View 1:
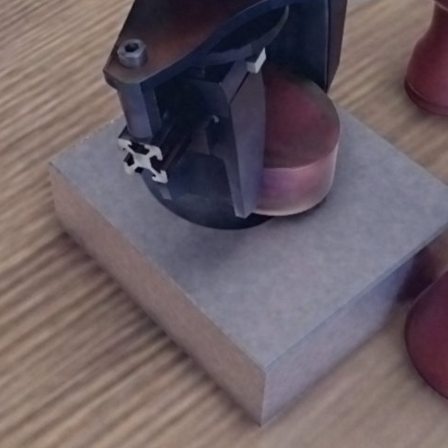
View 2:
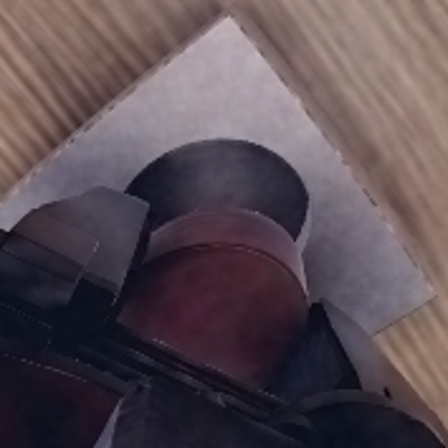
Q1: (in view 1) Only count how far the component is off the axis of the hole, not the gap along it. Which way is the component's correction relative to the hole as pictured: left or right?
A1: Left
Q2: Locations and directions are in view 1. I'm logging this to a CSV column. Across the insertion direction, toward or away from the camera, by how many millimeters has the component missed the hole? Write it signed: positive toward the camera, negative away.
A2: -2
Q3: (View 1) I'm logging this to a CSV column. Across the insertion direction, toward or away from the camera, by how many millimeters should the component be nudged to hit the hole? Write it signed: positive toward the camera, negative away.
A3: 2
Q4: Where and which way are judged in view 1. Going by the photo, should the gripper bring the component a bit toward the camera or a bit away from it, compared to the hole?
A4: A bit toward the camera, 2 mm.
